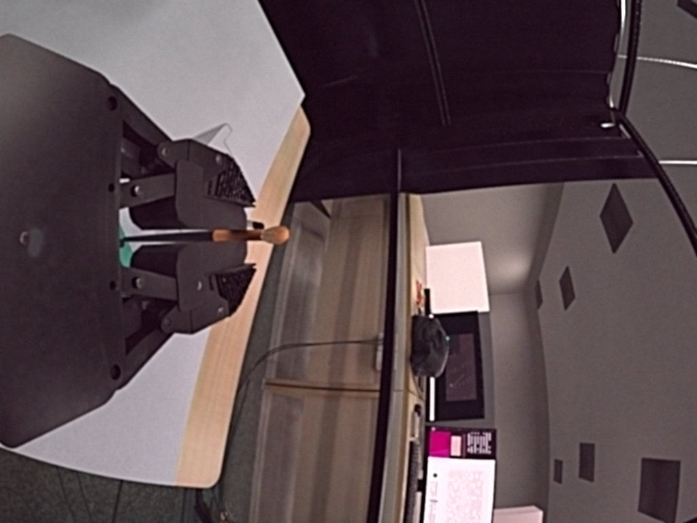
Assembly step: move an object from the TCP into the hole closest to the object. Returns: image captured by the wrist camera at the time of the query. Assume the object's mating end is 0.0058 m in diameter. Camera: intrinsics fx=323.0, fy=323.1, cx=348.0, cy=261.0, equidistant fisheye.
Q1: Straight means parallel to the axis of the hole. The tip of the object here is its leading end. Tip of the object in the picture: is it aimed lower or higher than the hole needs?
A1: higher
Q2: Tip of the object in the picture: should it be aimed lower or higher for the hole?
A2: lower
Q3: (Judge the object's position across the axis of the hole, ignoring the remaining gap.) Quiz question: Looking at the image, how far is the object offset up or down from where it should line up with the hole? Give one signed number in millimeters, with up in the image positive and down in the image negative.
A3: +3 mm
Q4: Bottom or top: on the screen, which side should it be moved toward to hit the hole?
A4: bottom
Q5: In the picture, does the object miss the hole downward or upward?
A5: It misses upward in the picture.
